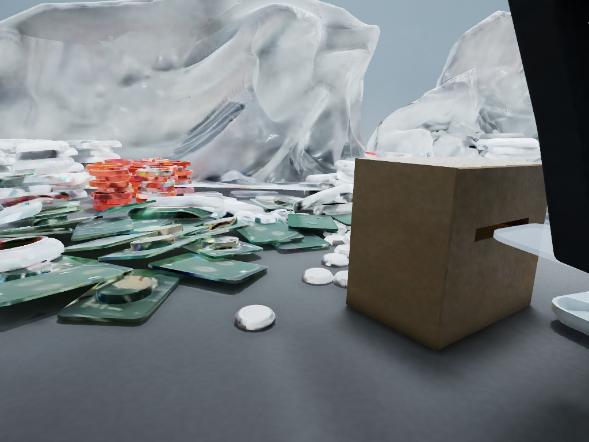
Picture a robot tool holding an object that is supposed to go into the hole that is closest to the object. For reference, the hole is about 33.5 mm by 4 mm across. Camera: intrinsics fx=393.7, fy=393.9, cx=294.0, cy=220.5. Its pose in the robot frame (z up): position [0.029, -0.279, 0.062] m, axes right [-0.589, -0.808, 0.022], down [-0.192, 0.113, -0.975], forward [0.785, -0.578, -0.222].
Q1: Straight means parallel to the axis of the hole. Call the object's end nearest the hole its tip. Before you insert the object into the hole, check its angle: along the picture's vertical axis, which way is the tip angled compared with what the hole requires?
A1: Up
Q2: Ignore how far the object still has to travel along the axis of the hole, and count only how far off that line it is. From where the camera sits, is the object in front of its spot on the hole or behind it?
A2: behind
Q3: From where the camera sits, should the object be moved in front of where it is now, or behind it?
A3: in front
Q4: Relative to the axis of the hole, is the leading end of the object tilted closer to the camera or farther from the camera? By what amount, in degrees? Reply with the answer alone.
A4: farther, 4.4 deg
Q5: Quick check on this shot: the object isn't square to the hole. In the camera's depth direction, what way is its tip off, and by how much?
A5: Away from the camera, 4.4°
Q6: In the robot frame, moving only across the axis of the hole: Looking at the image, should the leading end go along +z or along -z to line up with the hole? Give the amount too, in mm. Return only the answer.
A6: 0 mm
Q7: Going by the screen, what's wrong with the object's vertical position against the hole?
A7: It's high
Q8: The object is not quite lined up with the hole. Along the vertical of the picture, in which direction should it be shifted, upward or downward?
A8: Downward
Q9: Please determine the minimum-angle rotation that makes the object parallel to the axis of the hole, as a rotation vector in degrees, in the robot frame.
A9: [0, 5, 6]
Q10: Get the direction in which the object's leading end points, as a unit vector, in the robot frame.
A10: [0.99, -0.10, 0.09]
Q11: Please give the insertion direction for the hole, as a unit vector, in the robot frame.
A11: [1.00, 0.00, 0.00]
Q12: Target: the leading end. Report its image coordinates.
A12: [513, 228]
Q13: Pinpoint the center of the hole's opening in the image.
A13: [503, 228]
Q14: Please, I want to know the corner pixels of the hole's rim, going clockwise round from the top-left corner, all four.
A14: [476, 228], [529, 217], [527, 228], [474, 241]
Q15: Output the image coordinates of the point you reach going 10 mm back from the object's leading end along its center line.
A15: [545, 238]
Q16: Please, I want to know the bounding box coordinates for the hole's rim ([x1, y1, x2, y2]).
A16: [474, 217, 529, 241]
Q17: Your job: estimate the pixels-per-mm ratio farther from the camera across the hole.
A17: 1.5
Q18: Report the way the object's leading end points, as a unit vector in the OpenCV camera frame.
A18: [-0.50, -0.29, 0.82]
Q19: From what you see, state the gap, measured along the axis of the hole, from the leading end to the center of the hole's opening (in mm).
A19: 2 mm
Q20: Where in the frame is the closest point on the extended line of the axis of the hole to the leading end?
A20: [508, 229]
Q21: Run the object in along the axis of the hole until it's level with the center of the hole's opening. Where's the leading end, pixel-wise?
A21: [508, 227]
